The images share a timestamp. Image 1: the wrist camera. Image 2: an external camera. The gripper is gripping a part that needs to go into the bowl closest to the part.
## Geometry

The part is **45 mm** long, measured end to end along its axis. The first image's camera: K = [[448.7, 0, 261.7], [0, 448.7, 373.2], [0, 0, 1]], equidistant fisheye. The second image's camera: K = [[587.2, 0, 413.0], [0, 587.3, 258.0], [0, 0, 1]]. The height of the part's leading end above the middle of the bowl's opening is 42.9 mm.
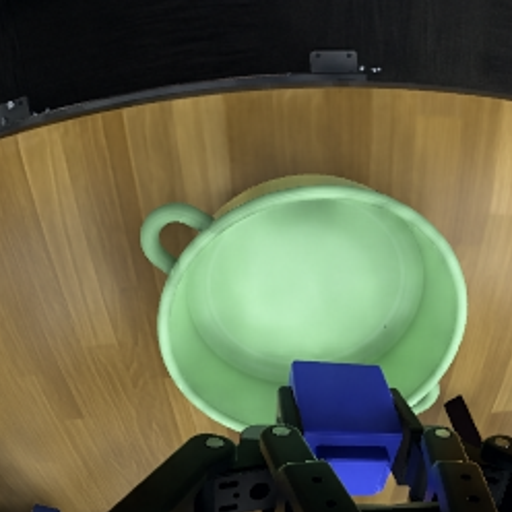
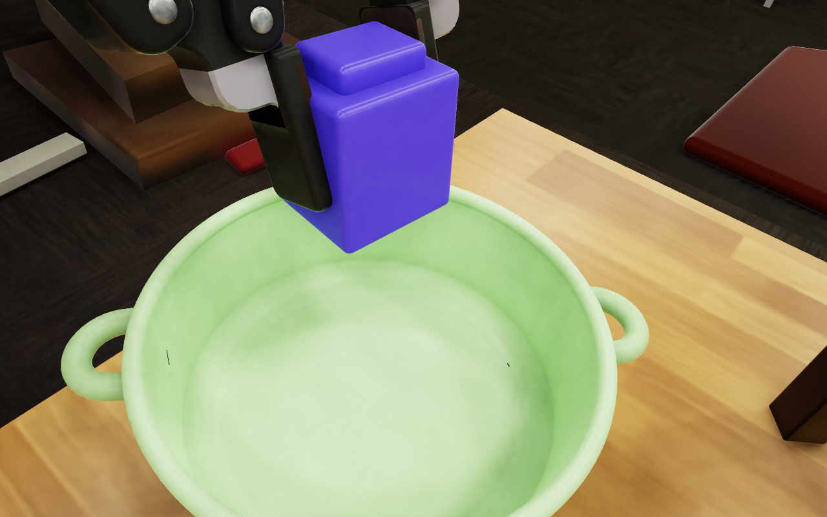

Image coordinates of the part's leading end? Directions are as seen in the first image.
(330, 392)
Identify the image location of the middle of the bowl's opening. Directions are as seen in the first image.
(318, 342)
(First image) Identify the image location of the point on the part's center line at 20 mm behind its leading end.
(337, 426)
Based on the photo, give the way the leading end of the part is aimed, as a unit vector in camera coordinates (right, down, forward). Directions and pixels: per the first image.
[-0.03, -0.60, 0.80]
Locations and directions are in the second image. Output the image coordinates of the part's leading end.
(365, 202)
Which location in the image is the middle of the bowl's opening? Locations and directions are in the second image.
(379, 314)
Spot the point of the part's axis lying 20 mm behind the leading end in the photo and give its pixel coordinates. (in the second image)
(363, 139)
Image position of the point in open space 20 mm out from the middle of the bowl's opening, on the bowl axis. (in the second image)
(383, 271)
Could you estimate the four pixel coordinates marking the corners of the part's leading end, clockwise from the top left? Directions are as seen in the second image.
(279, 200), (380, 157), (451, 205), (348, 259)
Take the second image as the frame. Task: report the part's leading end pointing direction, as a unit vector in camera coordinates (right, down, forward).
[-0.03, 0.75, 0.66]
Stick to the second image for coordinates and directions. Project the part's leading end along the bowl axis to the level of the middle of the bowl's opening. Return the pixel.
(360, 303)
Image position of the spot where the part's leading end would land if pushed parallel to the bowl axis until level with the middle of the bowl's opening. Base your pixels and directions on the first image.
(316, 329)
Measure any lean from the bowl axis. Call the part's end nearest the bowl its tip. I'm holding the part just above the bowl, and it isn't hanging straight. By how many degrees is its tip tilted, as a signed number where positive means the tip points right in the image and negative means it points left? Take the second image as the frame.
4°
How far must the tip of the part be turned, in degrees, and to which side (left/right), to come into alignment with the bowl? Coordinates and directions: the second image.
4 degrees, left
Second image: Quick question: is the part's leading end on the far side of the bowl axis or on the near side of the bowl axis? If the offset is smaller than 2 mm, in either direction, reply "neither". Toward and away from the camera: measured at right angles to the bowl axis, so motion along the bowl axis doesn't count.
far side
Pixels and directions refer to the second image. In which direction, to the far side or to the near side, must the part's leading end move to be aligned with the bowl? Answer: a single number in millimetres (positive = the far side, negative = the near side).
-4.2
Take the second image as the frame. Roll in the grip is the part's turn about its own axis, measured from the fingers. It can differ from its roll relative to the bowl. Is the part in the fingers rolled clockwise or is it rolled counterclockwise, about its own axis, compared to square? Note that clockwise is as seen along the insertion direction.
clockwise
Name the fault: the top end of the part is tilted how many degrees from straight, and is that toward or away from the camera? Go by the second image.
3 degrees away from the camera
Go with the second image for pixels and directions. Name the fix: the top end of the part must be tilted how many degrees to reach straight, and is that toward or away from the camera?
3 degrees toward the camera
